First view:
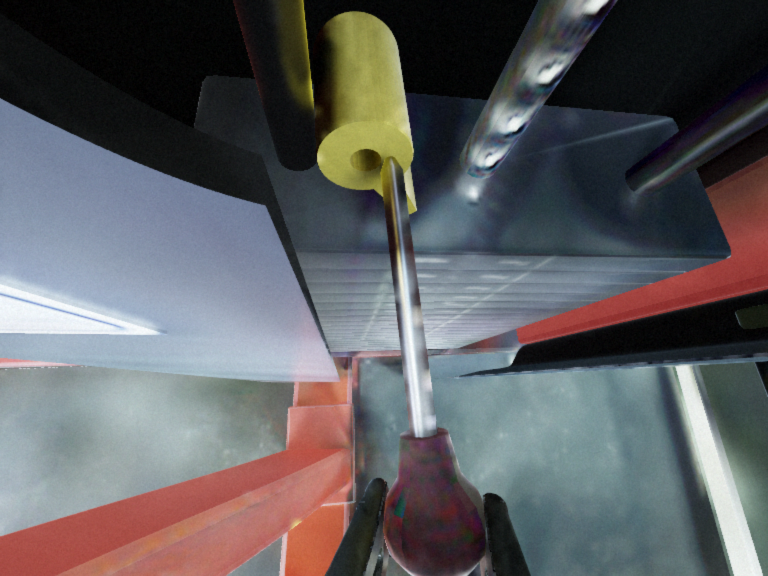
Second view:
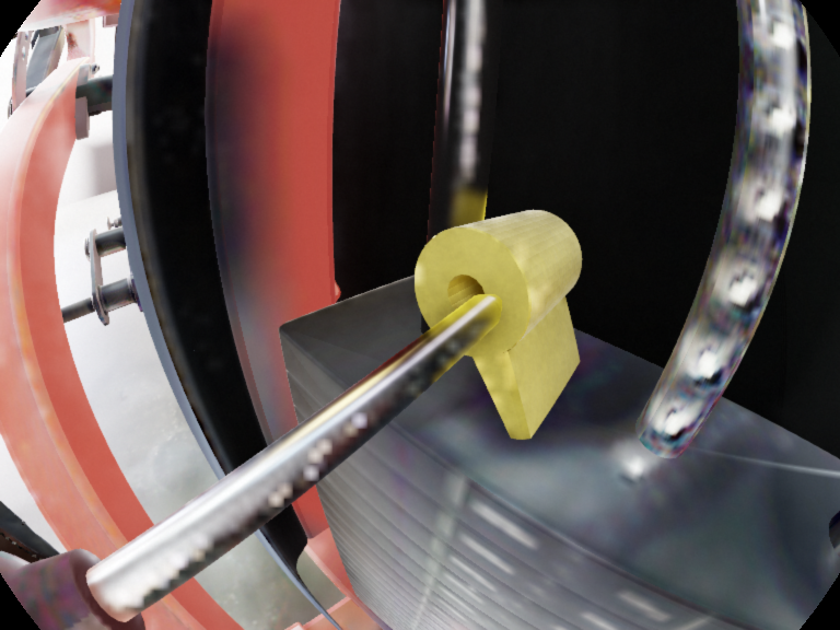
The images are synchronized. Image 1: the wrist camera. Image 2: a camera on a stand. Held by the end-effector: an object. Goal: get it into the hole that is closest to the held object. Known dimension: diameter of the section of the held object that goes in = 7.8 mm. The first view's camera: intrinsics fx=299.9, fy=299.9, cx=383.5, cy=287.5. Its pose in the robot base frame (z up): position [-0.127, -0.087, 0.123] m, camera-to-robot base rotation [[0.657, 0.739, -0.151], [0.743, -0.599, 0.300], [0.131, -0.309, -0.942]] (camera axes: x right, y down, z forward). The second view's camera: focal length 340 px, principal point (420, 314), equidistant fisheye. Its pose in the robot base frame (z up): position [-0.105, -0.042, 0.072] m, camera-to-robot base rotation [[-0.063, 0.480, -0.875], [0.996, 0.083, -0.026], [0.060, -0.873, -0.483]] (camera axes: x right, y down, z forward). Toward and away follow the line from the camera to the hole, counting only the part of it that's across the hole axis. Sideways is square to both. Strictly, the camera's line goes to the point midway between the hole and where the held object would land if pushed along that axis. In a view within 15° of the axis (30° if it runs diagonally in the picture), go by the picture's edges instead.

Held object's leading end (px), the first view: (390, 159)
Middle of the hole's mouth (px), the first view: (365, 160)
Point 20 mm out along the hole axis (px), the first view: (370, 210)
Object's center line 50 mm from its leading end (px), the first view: (407, 299)
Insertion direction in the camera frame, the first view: [-0.09, -0.95, 0.30]
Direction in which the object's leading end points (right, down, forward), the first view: [-0.10, -0.97, 0.21]
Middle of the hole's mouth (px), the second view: (466, 296)
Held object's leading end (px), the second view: (494, 302)
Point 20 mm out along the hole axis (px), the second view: (412, 325)
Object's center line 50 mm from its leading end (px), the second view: (319, 444)
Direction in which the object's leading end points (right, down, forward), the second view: [0.62, -0.42, 0.66]
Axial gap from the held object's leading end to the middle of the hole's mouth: 1 mm
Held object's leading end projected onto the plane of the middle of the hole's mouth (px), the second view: (497, 300)
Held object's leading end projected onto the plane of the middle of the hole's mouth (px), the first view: (389, 157)
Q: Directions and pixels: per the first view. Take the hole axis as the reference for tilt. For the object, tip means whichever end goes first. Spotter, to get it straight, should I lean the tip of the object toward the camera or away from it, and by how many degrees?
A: Away from the camera, 5.0°
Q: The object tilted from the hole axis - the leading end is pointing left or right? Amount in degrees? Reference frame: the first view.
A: Left, 0.3°
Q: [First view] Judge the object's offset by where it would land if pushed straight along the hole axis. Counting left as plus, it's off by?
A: -9 mm
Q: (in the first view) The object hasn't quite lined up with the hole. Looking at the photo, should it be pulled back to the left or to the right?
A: It should be pulled back to the left.
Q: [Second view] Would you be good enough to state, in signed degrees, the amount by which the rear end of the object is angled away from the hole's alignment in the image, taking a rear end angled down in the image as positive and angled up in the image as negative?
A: +4.3°
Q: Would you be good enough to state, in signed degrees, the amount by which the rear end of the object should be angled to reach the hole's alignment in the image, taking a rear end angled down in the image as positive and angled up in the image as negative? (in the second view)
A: -4.3°
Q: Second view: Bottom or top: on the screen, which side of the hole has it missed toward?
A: bottom
